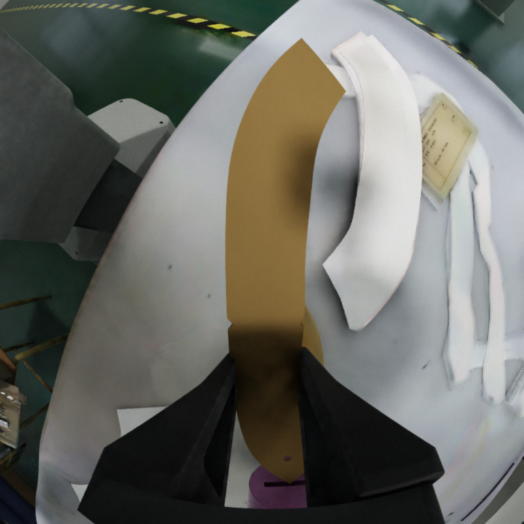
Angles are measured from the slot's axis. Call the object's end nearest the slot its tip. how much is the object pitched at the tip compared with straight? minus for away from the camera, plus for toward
-11°
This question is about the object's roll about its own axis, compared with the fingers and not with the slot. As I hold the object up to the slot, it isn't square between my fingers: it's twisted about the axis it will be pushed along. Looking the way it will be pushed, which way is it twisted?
Counterclockwise
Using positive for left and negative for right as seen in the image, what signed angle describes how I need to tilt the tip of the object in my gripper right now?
2°
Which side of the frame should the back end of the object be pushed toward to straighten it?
Right
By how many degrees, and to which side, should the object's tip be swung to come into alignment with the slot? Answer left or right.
2 degrees, left
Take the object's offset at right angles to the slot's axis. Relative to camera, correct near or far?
Far
